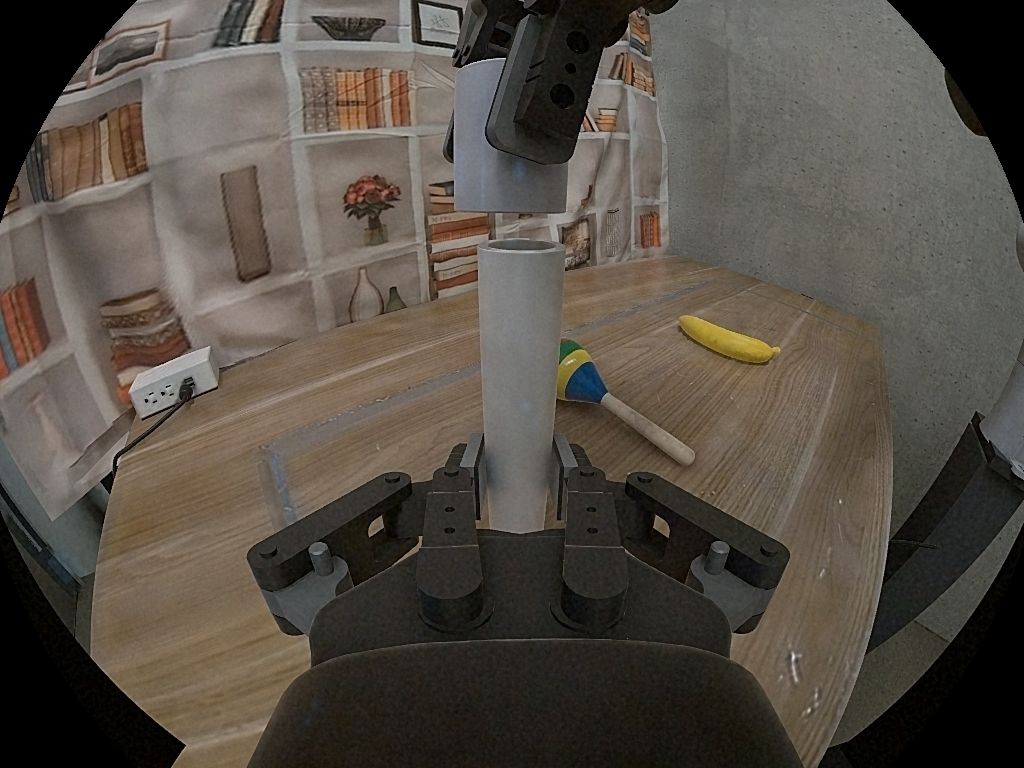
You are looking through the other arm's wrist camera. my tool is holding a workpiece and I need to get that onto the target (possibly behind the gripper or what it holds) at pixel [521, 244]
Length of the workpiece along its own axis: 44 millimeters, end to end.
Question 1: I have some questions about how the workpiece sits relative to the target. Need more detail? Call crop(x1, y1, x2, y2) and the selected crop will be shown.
crop(420, 100, 630, 310)
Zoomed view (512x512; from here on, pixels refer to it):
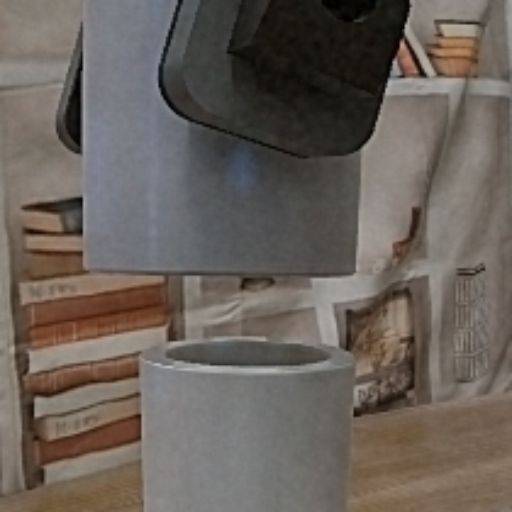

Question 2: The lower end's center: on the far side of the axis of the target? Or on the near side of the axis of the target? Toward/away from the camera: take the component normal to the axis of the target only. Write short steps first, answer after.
Lower end at (219, 269), target at (247, 351)
Gap along the axis ≈ 10.2 mm
Pushed straight on, it lands at (220, 347)
Its miss has a component of 4.2 px to the far side
Scale that way ≈ 1.25 px/mm
Offset = 4.2 / 1.25 = 3.4 mm
Answer: Far side

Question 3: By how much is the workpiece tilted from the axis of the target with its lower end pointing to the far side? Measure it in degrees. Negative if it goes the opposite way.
-1

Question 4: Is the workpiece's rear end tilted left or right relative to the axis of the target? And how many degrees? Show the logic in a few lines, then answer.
Lower end at (219, 269)
10 mm back along its center line: (221, 192)
If it were straight, that would be at (219, 192)
The difference has a component of 1.8 px right
At about 8.16 px/mm, that's 1.8 / 8.16 = 0.2 mm
Its rear end leans asin(0.2 / 10) = 1° that way, so its lower end points left
Answer: 1° right

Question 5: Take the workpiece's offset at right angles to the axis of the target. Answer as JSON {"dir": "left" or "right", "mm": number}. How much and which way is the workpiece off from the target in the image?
{"dir": "left", "mm": 3.4}
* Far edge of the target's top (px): (245, 335)
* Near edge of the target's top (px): (249, 370)
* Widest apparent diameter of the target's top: 216 px
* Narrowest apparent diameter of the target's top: 35 px
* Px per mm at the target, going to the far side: 1.3
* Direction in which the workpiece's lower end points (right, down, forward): [-0.02, 0.87, 0.50]
